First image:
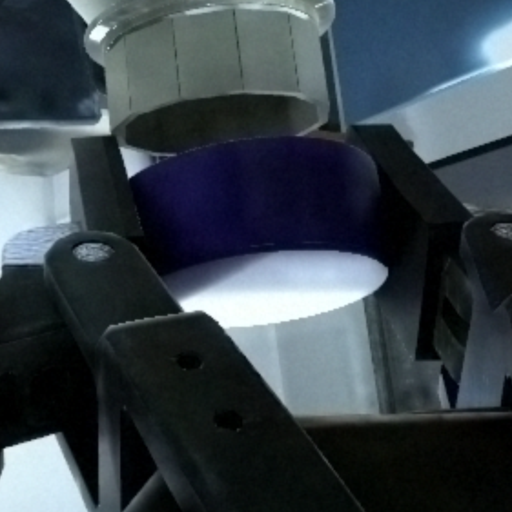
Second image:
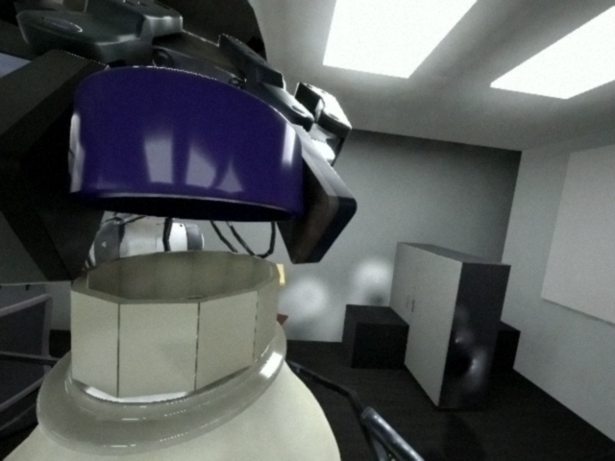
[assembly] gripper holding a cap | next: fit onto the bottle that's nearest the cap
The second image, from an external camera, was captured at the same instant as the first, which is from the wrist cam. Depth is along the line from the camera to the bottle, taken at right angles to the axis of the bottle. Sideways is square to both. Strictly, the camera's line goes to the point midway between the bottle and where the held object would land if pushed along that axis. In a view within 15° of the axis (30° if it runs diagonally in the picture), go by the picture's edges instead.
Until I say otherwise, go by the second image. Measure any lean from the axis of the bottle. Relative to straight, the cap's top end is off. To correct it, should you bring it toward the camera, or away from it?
toward
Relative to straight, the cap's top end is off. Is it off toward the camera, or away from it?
away
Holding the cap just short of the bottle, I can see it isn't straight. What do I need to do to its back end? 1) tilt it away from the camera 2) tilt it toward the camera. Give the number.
2
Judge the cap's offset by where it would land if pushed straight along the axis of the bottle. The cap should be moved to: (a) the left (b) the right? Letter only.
a
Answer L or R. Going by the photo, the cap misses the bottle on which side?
R
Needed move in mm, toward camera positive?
1.3 mm
